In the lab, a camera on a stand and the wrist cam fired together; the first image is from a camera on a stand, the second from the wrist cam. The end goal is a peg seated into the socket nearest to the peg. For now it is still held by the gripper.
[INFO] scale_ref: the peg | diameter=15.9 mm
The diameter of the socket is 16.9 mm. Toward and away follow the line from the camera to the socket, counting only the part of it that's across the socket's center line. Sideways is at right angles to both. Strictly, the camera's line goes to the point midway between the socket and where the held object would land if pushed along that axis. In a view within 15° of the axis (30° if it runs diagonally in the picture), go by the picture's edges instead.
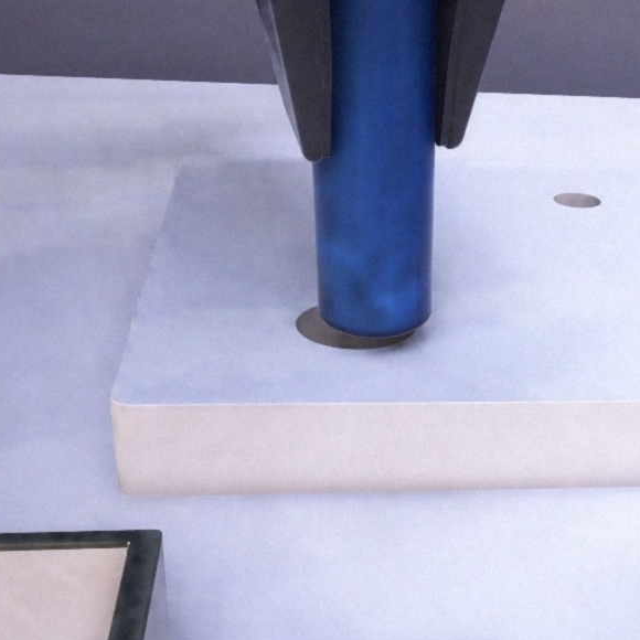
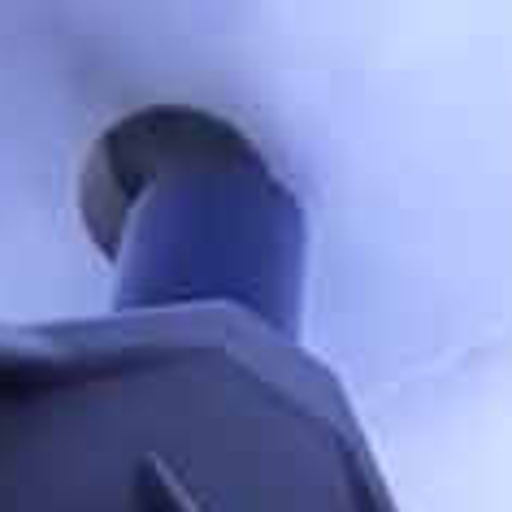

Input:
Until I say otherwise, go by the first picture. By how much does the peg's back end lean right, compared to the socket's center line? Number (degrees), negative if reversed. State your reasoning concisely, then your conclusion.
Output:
Leading end at (375, 310)
30 mm back along its center line: (373, 107)
If it were straight, that would be at (378, 98)
The difference has a component of 5.2 px left
At about 7.85 px/mm, that's 5.2 / 7.85 = 0.7 mm
Its back end leans asin(0.7 / 30) = 1° that way, so its leading end points right
Final answer: -1
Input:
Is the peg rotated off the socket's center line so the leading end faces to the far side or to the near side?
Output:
Far side
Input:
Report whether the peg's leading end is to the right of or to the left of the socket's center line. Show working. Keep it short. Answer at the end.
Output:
Leading end at (375, 310), socket at (356, 323)
Gap along the axis ≈ 3.8 mm
Pushed straight in, it lands at (375, 334)
Its miss has a component of 19.0 px right
Scale that way ≈ 7.02 px/mm
Offset = 19.0 / 7.02 = 2.7 mm
Final answer: Right
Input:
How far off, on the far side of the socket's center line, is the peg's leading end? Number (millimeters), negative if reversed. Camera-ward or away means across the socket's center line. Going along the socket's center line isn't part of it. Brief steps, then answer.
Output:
The first picture: leading end at (375, 310), socket at (356, 323)
The second picture: leading end at (217, 238), socket at (174, 198)
Let g be the gap along the axis, d the offset away from the first picture's camera, and s the offset to the right in the first picture
s ≈ 2.7 mm
In the first picture it looks 1.9 mm out along the axis: 0.91 g + 0.41 d = 1.9
In the second picture it looks 4.8 mm across the axis (right is positive): -0.78 d + 0.63 s = 4.8
Solving: g = 3.9 mm, d = -4.0 mm
Final answer: -4.0
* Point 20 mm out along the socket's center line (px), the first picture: (356, 190)
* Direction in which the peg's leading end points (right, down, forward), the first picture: [-0.07, 0.81, 0.59]
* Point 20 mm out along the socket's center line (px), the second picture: (138, 287)
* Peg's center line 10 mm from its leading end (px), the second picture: (208, 297)
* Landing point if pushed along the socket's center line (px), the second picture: (223, 222)
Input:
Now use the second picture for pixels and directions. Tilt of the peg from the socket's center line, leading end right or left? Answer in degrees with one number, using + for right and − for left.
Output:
-5
